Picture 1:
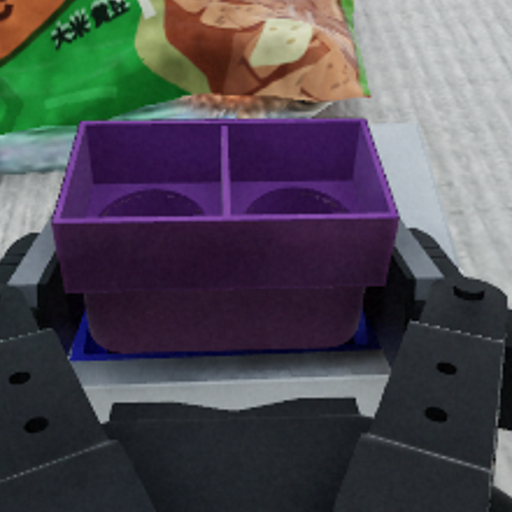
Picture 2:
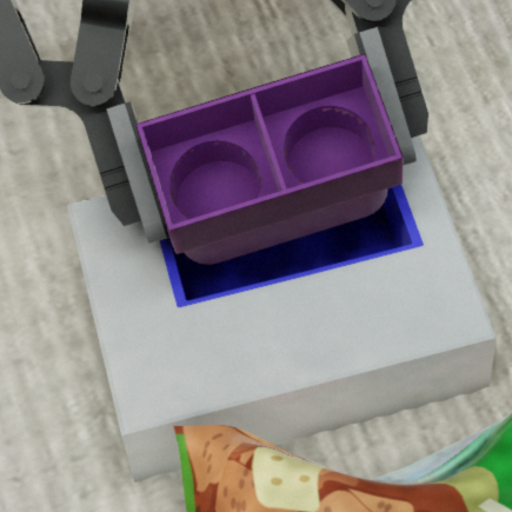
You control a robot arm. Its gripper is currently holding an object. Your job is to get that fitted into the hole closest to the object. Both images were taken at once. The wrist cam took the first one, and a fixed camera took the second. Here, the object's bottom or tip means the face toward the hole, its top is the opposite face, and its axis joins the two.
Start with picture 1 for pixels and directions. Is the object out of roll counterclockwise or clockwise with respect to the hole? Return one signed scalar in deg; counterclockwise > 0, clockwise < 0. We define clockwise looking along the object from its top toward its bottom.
+1.7
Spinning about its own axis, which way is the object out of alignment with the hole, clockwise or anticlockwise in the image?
It's out anticlockwise.
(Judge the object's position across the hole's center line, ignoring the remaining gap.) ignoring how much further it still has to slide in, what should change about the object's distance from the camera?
make it farther
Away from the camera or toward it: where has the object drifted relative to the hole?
Toward it
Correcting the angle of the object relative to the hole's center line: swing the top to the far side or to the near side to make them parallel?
Near side
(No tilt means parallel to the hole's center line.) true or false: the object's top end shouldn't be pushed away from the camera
true
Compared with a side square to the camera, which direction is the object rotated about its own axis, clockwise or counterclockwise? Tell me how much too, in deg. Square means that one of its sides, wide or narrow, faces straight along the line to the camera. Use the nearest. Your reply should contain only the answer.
1.6 degrees counterclockwise
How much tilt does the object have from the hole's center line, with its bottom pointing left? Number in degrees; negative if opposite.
+5.3
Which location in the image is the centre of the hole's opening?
(225, 282)
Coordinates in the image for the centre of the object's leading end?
(224, 296)
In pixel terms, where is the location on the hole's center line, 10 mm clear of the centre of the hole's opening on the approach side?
(222, 260)
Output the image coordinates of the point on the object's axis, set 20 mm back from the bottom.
(225, 233)
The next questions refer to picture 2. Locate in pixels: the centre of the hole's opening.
(284, 223)
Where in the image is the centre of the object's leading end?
(277, 194)
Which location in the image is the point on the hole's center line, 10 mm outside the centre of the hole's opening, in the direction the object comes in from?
(283, 204)
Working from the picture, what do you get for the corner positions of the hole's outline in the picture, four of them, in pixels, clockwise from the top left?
(159, 203), (378, 149), (412, 244), (186, 301)
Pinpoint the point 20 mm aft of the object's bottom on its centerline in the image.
(272, 168)
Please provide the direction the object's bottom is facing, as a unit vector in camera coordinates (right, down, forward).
[0.05, 0.36, 0.93]
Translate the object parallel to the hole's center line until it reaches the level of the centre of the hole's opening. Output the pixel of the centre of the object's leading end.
(278, 204)
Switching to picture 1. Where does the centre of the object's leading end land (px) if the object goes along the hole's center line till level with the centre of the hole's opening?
(226, 308)
